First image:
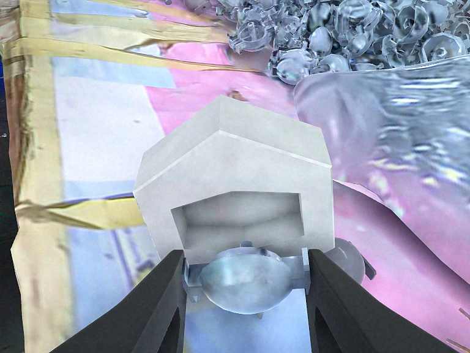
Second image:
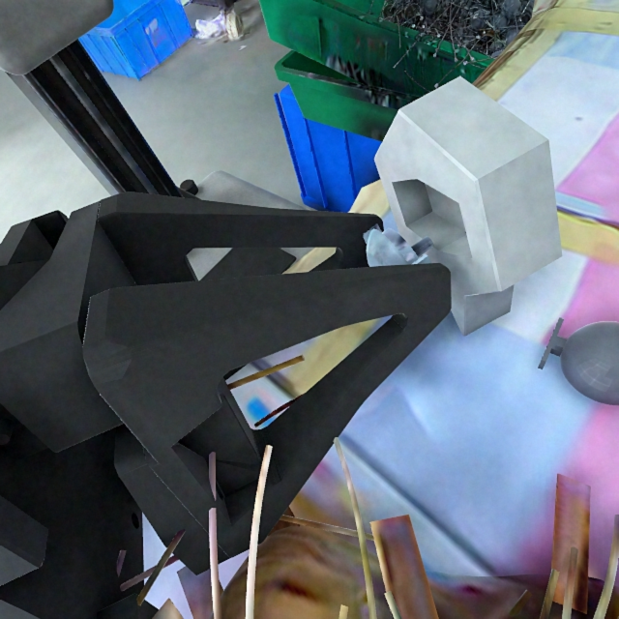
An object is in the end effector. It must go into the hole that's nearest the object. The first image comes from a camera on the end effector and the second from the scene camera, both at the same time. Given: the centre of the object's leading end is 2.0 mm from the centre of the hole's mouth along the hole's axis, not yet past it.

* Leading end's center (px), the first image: (246, 244)
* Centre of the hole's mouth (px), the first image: (239, 222)
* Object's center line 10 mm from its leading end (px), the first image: (246, 276)
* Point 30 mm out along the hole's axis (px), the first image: (240, 320)
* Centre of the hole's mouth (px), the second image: (428, 216)
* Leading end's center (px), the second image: (430, 241)
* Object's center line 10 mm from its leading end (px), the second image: (401, 262)
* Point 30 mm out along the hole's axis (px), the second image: (334, 269)
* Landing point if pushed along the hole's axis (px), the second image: (436, 237)
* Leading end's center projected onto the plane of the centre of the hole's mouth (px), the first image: (246, 239)

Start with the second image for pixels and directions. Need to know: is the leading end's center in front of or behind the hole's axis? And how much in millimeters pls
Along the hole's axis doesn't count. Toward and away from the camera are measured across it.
2.2 mm behind

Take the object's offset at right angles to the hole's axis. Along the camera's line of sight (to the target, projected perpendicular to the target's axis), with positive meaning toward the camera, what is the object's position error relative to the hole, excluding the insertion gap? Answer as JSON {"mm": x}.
{"mm": -2.2}

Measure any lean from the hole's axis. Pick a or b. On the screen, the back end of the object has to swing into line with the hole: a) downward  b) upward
b

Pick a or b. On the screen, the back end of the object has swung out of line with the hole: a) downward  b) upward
a

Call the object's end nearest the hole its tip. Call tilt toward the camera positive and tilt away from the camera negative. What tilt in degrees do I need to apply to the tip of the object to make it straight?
-6°

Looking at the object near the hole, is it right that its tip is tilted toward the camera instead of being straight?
Yes

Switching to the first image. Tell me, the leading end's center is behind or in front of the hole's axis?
Behind

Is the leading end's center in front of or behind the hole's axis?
Behind
